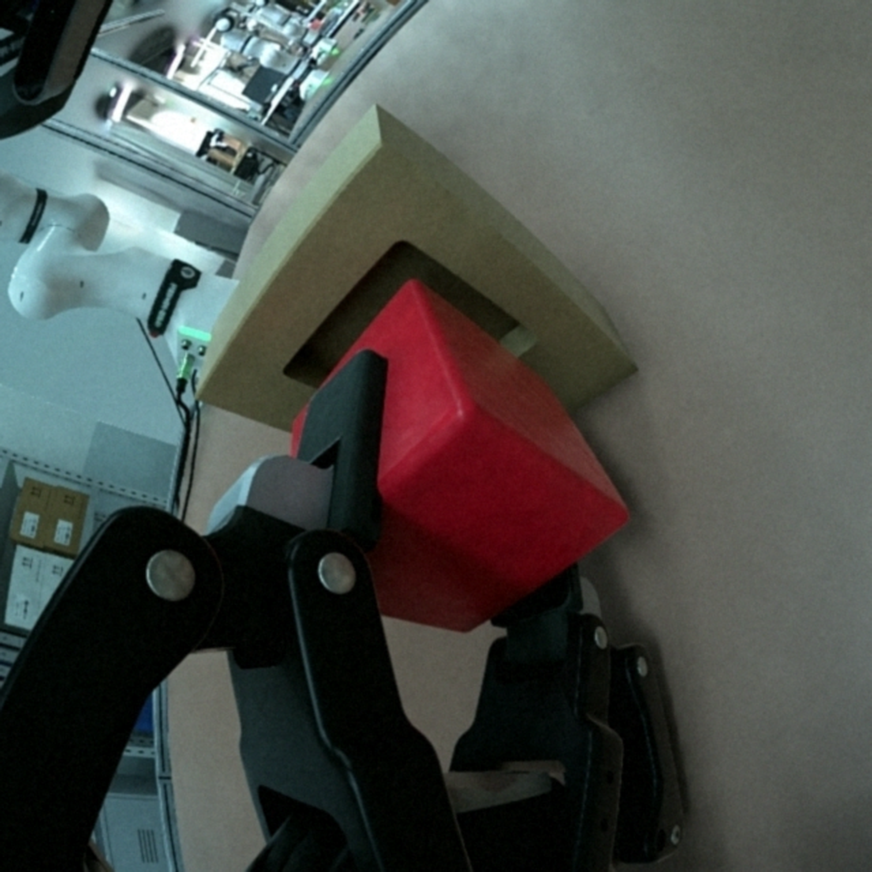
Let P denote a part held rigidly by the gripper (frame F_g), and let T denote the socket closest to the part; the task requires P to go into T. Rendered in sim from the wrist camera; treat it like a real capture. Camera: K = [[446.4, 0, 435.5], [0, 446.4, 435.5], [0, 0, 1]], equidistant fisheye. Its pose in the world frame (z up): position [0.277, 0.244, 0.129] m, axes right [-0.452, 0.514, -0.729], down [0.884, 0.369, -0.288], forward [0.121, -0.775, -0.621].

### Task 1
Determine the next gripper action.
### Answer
Tilt the part's back end 4.0° to the left and 15.5° further from the camera, pivoting on its leading end. Shift the part 4.1 mm nearer to the camera. Then slide it straight in.
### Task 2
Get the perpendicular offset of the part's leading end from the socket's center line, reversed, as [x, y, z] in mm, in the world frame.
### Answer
[-1.8, 1.3, 3.6]
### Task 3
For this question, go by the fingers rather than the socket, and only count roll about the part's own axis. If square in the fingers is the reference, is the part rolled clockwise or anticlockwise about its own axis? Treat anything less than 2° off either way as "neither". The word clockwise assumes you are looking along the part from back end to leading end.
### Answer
neither
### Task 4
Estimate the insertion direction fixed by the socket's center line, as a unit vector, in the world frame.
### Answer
[-0.60, -0.80, 0.00]
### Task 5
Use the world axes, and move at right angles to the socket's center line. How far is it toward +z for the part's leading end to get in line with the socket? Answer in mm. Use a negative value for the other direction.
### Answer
3.6
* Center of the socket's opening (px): (411, 353)
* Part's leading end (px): (421, 400)
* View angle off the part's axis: 36.5°
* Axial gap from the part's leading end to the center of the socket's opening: 12.9 mm
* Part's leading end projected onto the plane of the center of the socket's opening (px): (415, 363)
